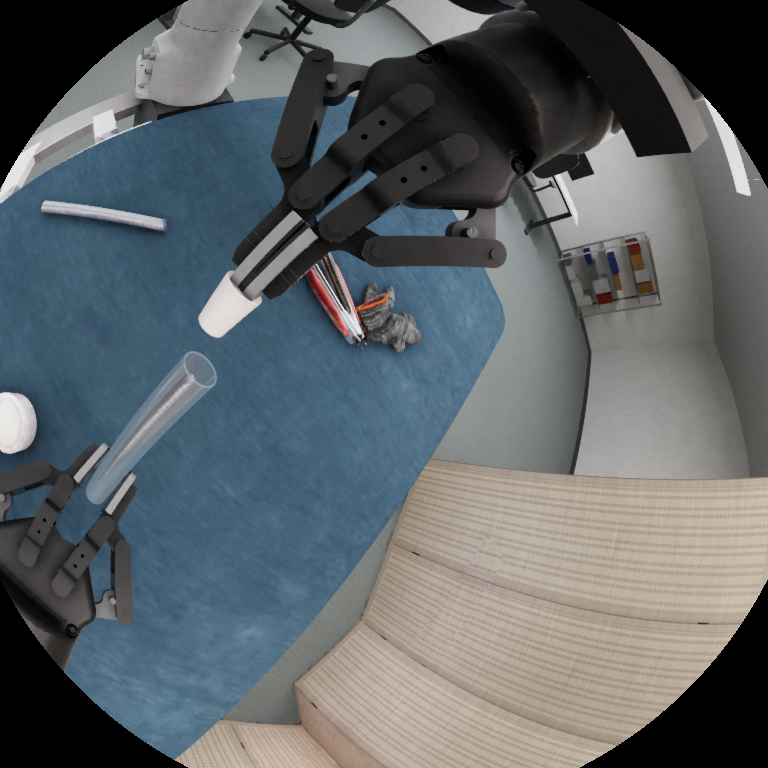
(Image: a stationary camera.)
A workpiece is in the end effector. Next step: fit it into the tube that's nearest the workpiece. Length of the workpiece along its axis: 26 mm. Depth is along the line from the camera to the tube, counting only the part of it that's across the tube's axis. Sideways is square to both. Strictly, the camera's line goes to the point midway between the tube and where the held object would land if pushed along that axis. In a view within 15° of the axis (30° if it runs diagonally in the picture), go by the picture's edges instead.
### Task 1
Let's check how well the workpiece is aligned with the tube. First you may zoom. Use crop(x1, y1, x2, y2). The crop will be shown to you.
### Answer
crop(120, 260, 260, 400)
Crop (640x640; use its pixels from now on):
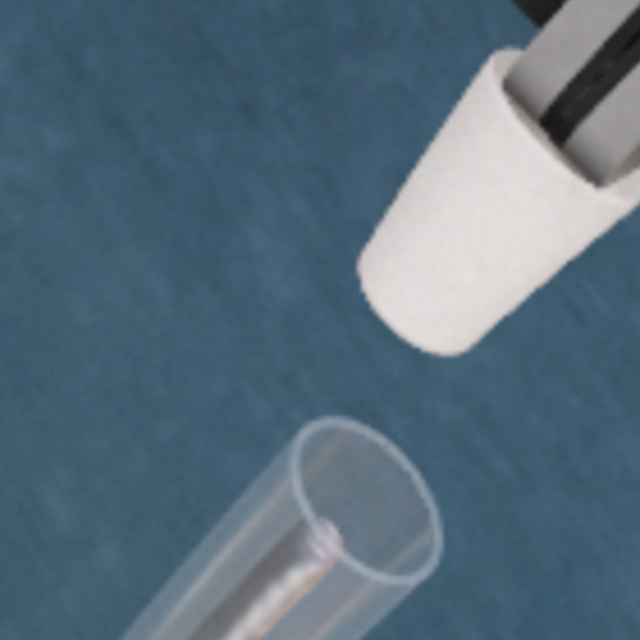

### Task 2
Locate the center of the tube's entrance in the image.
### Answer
(370, 497)

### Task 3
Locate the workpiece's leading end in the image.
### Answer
(413, 302)

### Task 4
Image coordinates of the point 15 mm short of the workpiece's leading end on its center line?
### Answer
(501, 200)

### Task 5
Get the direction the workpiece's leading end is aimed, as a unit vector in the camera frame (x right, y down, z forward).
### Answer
[-0.78, 0.59, 0.20]

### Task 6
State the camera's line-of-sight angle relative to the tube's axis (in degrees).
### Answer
53

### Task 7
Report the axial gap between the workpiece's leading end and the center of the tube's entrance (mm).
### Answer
17

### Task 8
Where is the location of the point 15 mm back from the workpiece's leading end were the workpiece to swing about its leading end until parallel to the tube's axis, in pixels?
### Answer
(508, 210)

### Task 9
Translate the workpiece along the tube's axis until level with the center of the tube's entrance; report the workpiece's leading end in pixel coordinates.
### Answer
(320, 399)

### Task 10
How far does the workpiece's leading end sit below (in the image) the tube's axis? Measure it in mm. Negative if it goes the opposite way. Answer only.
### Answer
-11

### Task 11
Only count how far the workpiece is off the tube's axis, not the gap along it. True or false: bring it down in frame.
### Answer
True

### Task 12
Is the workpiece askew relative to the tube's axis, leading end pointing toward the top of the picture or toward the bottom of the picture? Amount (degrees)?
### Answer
5 degrees down

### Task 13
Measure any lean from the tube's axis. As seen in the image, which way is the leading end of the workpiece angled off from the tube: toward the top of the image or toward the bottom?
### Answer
bottom
